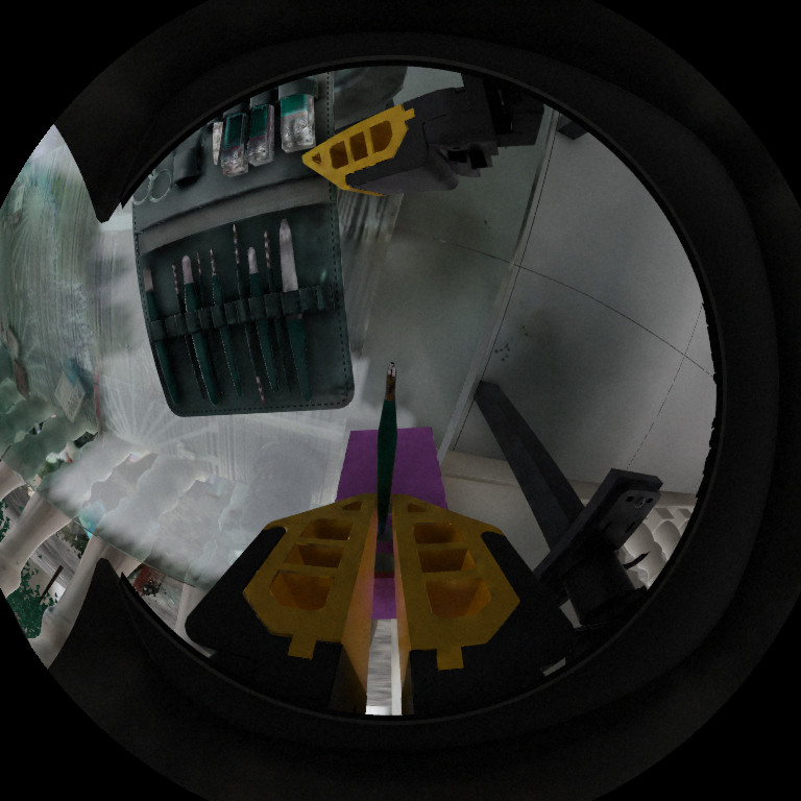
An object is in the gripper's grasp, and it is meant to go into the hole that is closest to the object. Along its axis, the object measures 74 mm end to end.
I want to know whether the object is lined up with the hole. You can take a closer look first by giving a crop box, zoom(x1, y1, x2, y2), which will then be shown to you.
zoom(310, 430, 430, 550)
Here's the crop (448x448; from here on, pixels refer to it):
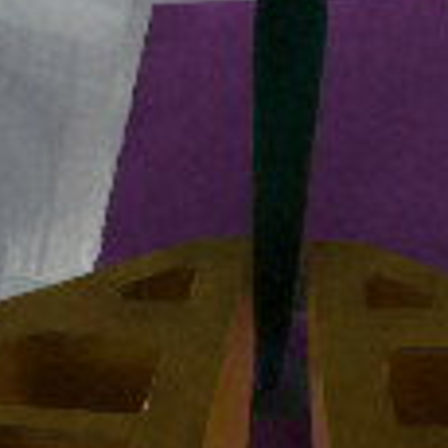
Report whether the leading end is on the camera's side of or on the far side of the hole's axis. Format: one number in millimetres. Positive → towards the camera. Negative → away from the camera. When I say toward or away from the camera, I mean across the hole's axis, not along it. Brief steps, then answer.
Leading end at x=268, y=387, hole at x=272, y=386
Gap along the axis ≈ 2.2 mm
Pushed straight in, it lands at x=270, y=400
Its miss has a component of 13.2 px towards the camera
Scale that way ≈ 7.31 px/mm
Offset = 13.2 / 7.31 = 1.8 mm
=> 1.8
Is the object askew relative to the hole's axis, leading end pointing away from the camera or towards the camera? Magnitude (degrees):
Away, 14°
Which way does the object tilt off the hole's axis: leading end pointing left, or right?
Left
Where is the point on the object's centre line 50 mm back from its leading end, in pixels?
x=289, y=55
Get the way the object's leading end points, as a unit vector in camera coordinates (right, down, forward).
[-0.08, 0.78, 0.63]
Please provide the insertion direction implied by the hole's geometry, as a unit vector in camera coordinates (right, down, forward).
[0.05, 0.90, 0.43]
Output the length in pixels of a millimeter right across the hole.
9.7
